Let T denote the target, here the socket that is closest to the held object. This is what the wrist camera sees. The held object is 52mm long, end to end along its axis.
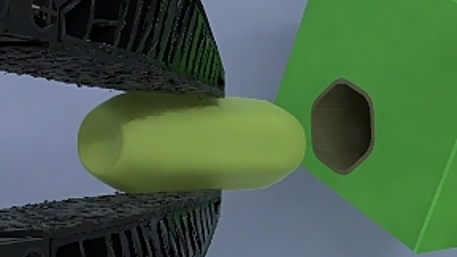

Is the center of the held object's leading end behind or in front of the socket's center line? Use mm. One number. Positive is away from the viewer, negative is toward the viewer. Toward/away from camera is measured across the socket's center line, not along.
-7

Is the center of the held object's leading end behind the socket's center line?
no

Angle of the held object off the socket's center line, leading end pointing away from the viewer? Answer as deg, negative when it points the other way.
10

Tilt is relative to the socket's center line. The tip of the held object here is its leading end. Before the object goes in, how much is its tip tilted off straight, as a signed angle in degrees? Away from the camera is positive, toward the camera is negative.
+10°

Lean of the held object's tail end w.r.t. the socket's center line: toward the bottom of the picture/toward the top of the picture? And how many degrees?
1° up

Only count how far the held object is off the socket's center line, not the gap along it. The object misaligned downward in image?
Yes

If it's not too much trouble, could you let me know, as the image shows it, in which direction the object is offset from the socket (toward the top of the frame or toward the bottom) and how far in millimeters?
Toward the bottom of the frame, 4 mm

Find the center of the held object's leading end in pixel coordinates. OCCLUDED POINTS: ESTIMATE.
(284,144)

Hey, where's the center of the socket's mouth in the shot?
(341,126)

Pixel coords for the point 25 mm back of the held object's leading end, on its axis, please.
(207,143)

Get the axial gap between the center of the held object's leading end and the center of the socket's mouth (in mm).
25

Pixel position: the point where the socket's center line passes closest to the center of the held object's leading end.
(264,126)

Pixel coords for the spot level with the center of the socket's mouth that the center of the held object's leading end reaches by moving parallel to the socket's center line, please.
(361,143)
